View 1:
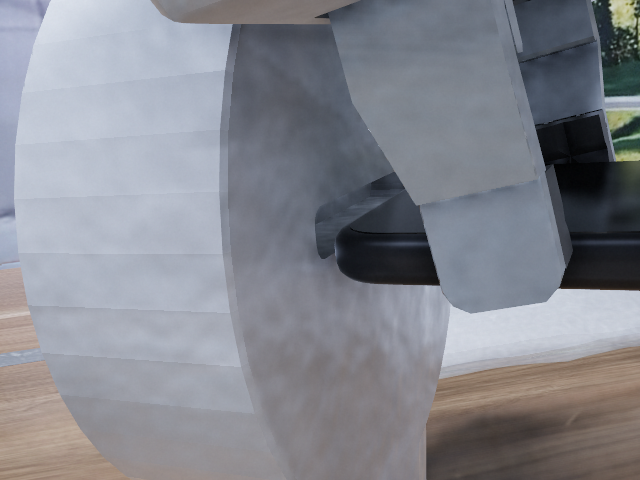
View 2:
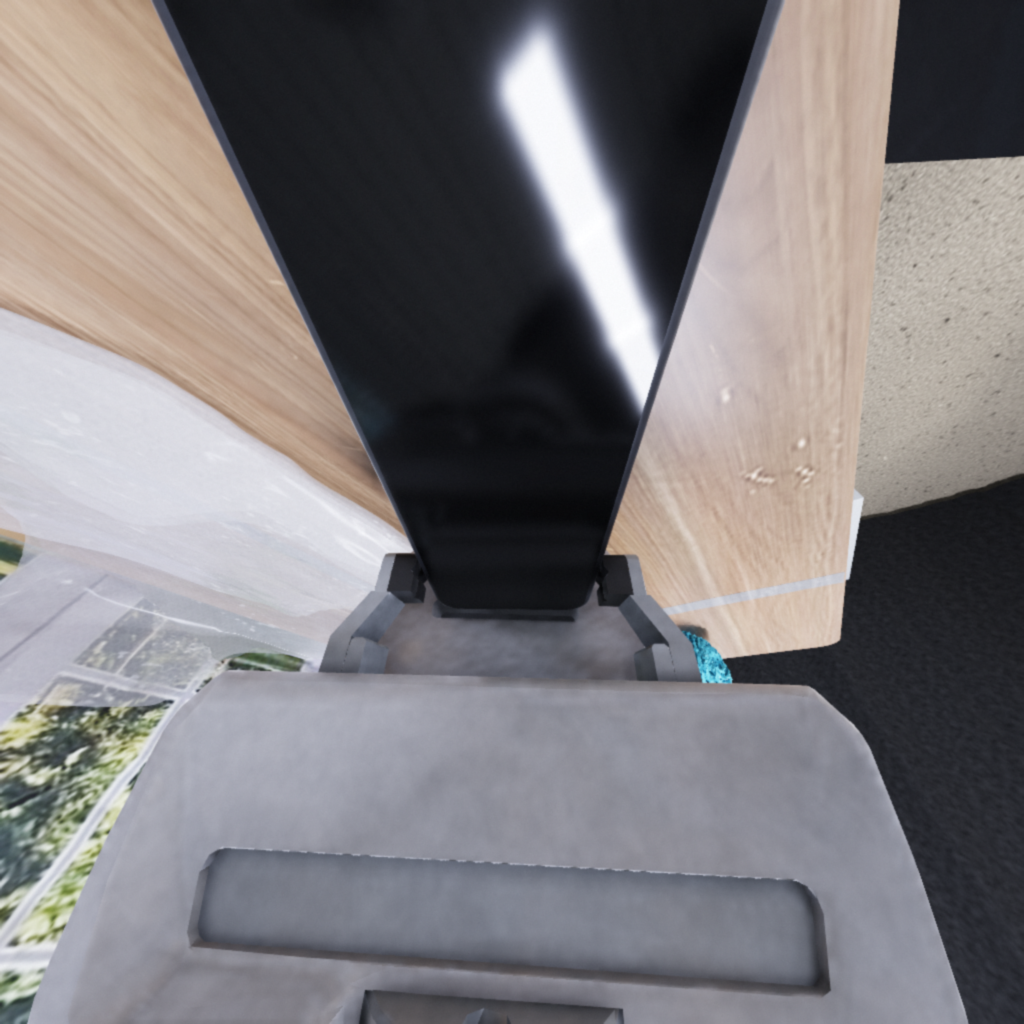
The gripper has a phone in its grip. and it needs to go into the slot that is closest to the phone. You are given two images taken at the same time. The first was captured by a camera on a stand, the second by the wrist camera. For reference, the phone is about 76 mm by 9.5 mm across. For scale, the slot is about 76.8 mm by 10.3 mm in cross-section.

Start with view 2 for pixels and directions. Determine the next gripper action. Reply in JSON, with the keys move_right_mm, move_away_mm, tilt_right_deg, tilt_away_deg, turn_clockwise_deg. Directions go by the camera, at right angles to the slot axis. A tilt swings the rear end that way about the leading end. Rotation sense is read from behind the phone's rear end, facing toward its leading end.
{"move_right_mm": -5.1, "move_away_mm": -2.1, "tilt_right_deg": -1, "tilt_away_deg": 0, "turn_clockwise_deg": 2}
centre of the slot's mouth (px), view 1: x=382, y=200
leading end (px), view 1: x=384, y=216
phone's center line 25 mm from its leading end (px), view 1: x=495, y=215
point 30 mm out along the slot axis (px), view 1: x=513, y=196
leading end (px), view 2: x=512, y=603
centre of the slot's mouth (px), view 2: x=504, y=610
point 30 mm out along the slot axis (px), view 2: x=498, y=580
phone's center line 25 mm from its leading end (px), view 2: x=510, y=578
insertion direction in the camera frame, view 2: [0.06, 0.68, 0.73]
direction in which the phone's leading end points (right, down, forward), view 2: [0.04, 0.68, 0.74]
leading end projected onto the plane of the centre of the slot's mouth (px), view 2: x=513, y=604
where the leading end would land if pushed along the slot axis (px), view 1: x=376, y=216

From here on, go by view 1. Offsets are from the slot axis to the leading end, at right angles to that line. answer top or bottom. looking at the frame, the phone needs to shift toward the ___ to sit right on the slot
top

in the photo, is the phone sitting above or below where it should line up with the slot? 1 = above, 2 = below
2

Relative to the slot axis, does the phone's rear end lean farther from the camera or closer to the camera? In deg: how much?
1.1° closer

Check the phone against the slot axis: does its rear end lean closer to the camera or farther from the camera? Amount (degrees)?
1.1° closer
